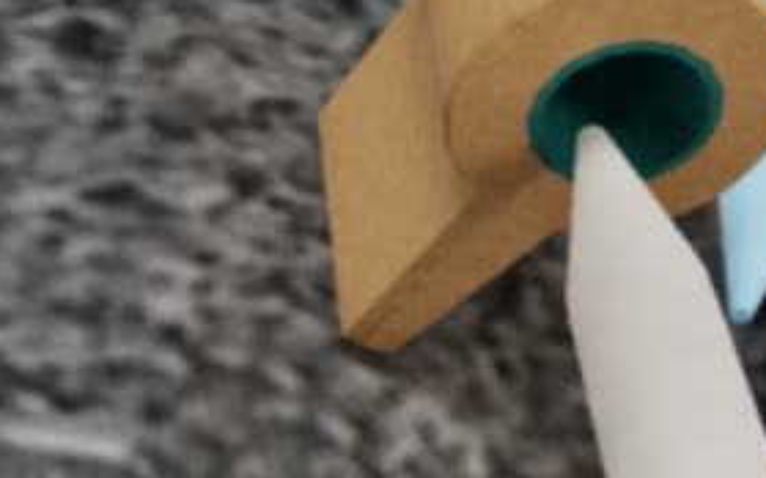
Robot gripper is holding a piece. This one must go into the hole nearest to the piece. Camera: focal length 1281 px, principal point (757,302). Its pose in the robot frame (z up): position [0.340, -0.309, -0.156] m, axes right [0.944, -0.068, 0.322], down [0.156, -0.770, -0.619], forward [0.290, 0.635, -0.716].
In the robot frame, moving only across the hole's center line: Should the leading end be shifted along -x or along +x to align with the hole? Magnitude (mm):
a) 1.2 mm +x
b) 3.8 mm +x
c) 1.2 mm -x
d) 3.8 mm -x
b

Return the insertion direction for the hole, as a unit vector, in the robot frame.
[-0.22, 0.98, 0.00]

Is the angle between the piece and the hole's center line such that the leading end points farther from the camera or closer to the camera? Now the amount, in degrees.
farther, 5°

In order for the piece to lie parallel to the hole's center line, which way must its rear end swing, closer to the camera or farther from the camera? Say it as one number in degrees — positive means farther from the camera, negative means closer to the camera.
5

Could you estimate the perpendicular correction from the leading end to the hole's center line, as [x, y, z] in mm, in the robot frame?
[3.8, 0.8, 1.2]
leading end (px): (591,136)
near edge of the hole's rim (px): (610,55)
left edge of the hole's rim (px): (541,141)
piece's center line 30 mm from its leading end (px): (657,358)
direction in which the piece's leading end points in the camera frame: [-0.27, -0.73, 0.63]
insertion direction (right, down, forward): [-0.27, -0.79, 0.56]
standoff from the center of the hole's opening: 1.8 mm
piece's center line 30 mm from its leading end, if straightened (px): (658,377)
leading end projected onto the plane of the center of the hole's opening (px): (588,124)
